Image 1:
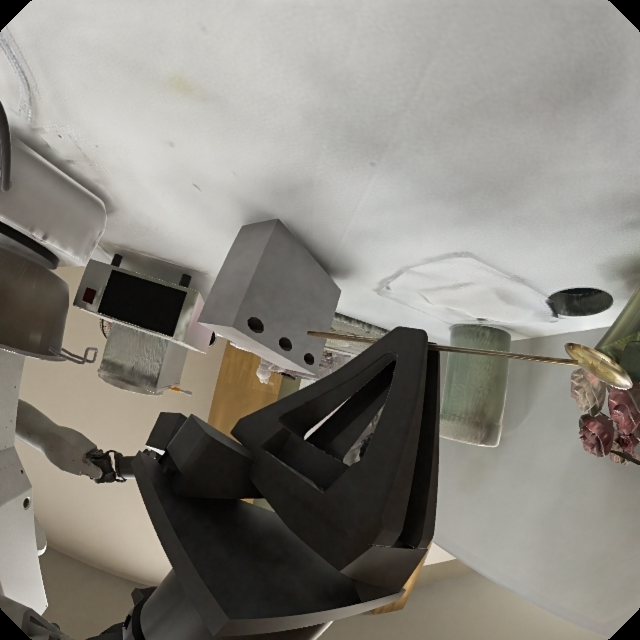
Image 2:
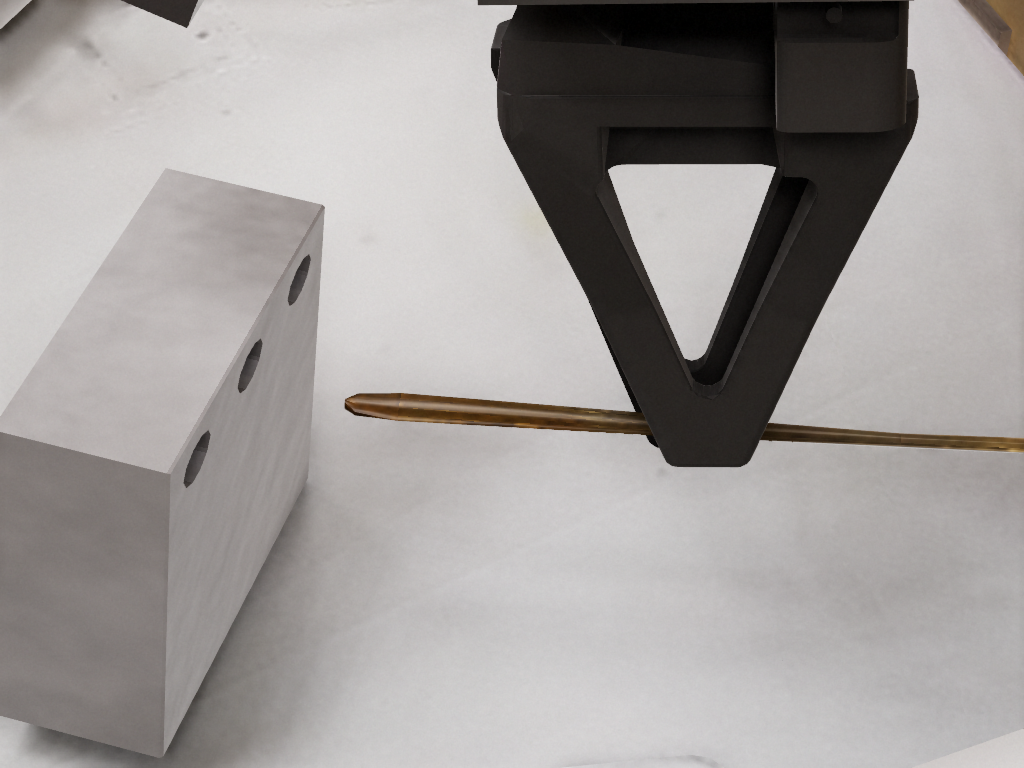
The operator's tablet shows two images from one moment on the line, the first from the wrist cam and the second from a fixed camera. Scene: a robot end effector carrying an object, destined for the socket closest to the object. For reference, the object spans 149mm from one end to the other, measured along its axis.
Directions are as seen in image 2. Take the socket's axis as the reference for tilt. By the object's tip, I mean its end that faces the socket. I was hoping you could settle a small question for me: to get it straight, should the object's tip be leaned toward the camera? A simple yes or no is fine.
No
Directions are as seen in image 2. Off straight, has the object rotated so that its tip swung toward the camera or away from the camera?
Toward the camera
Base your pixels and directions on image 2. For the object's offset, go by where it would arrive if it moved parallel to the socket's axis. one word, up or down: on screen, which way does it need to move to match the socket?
up
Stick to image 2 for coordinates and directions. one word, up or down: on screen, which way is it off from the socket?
down
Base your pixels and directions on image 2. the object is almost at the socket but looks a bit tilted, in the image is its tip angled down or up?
its tip is angled down.
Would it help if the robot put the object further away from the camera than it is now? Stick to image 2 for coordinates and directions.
No
